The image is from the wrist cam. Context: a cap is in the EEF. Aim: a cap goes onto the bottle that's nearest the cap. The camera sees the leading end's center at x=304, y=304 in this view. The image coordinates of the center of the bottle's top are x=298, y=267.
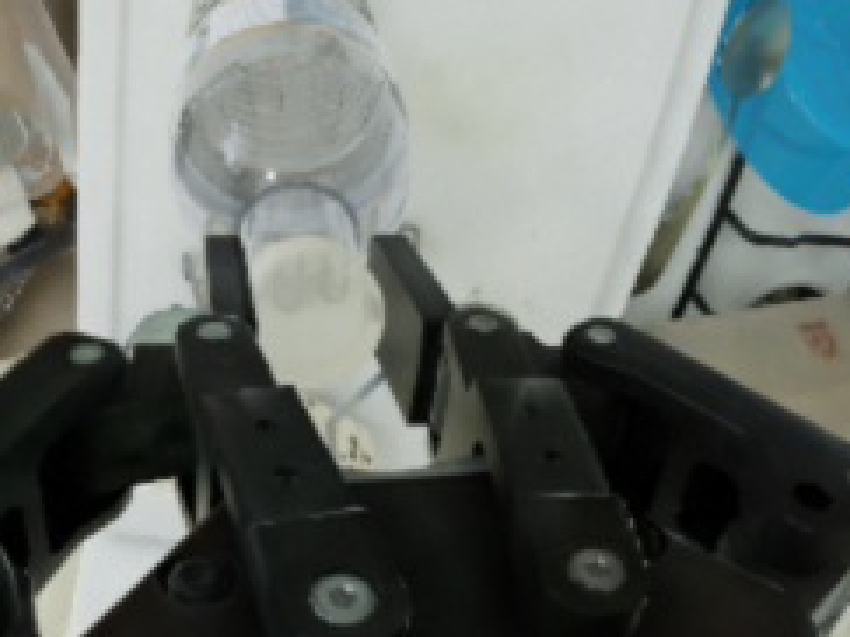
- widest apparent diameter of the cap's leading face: 140 px
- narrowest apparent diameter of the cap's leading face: 132 px
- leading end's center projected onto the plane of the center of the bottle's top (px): x=301, y=268
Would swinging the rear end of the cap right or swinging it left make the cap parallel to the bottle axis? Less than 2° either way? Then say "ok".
left
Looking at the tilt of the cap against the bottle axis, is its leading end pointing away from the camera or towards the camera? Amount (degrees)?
away, 24°
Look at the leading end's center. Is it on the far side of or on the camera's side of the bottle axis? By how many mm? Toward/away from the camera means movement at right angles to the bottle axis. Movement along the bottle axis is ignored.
far side, 0.3 mm
